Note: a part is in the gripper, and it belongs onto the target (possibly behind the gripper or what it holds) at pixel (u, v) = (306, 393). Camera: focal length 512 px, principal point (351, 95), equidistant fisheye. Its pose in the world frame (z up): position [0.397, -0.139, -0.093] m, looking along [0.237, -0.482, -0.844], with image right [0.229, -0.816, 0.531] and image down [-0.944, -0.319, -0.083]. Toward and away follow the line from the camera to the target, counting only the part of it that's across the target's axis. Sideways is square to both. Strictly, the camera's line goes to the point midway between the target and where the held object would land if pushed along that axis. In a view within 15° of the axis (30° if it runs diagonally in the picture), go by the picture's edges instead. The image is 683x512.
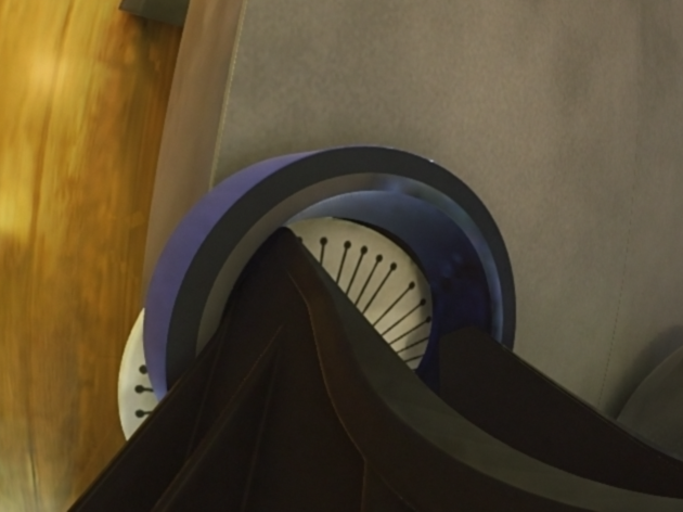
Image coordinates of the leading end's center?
(323, 329)
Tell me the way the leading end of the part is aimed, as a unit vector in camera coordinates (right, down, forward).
[-0.54, 0.16, 0.83]
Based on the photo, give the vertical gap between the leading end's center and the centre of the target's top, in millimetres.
7.0
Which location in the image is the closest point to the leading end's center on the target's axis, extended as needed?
(318, 403)
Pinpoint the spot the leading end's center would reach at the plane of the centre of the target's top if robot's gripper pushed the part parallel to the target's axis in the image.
(311, 322)
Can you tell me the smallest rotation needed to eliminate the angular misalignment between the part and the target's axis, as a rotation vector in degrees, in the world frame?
[1, -5, 0]
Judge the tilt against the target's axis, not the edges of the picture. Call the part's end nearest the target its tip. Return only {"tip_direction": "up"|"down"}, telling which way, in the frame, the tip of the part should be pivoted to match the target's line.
{"tip_direction": "up"}
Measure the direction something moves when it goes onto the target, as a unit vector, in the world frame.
[0.00, 0.00, -1.00]
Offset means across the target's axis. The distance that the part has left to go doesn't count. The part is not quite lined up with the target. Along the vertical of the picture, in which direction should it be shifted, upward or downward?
Downward
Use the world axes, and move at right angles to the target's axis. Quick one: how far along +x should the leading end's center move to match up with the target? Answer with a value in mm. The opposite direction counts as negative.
-22.1
